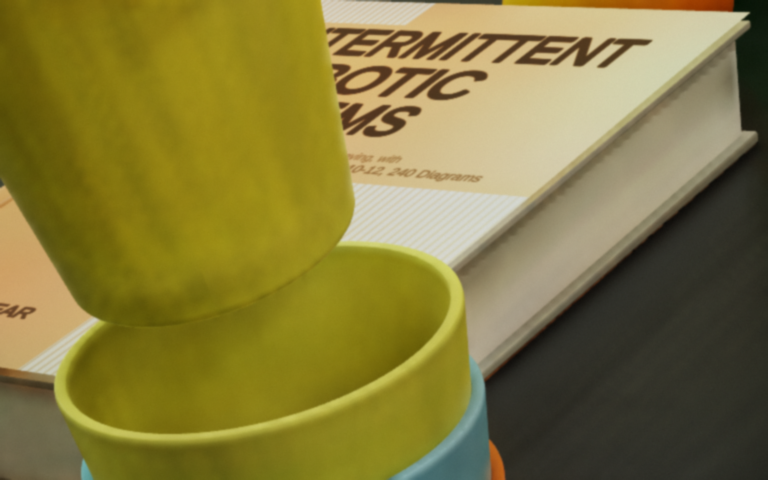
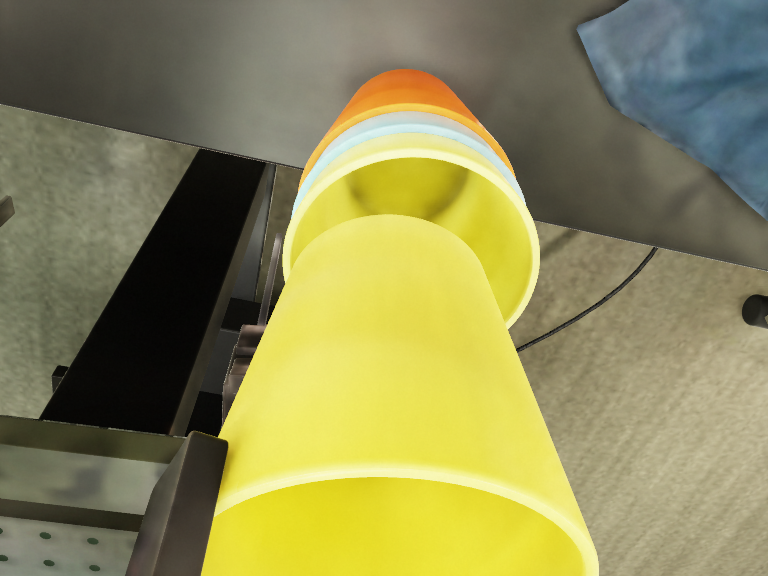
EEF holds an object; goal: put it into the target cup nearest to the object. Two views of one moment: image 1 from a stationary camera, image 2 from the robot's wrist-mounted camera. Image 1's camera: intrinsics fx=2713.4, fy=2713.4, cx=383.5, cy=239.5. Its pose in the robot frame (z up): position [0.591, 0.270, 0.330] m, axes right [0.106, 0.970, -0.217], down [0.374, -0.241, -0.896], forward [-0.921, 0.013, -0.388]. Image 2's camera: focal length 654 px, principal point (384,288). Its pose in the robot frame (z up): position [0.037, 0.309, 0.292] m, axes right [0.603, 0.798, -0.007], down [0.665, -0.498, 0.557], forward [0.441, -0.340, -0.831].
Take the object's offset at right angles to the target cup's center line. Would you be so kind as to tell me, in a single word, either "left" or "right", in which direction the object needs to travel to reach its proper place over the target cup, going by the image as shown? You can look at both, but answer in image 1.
right
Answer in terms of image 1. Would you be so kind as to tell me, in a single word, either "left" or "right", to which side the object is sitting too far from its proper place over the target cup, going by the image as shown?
left
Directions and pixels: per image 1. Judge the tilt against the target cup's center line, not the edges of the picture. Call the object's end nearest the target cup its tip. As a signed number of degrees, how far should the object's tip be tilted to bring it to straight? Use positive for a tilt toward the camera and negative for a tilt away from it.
+5°
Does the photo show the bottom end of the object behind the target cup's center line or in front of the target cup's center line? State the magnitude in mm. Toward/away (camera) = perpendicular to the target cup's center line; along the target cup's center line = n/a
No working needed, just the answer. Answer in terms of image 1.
behind, 6.8 mm
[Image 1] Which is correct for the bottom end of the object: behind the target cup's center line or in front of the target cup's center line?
behind
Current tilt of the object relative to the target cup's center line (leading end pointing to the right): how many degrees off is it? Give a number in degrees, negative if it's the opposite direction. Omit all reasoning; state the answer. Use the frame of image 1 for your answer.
5
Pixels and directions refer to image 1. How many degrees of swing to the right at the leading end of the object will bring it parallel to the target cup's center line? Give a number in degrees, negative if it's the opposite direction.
-5
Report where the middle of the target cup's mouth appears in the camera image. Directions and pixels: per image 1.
(257,333)
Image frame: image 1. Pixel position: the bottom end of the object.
(214,247)
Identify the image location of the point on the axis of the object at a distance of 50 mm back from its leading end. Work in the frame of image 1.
(127,13)
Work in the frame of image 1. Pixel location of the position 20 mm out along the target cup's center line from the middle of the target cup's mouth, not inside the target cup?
(231,237)
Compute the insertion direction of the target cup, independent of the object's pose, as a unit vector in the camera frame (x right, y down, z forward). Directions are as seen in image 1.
[0.22, 0.90, 0.39]
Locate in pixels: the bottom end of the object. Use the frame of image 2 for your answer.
(387,292)
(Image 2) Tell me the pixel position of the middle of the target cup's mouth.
(410,271)
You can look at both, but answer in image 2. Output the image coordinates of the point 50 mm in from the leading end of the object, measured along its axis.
(385,439)
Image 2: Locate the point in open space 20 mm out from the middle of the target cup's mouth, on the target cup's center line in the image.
(412,309)
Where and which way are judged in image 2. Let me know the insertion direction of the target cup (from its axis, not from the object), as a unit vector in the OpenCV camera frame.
[0.01, -0.56, 0.83]
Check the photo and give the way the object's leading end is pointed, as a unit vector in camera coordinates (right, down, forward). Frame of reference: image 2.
[0.01, -0.65, 0.76]
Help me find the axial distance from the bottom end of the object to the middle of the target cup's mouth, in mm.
16.3 mm
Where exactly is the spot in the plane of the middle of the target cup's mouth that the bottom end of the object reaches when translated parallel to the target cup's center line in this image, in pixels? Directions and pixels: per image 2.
(387,262)
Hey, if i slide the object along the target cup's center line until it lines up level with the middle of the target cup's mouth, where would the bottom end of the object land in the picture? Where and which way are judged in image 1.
(235,324)
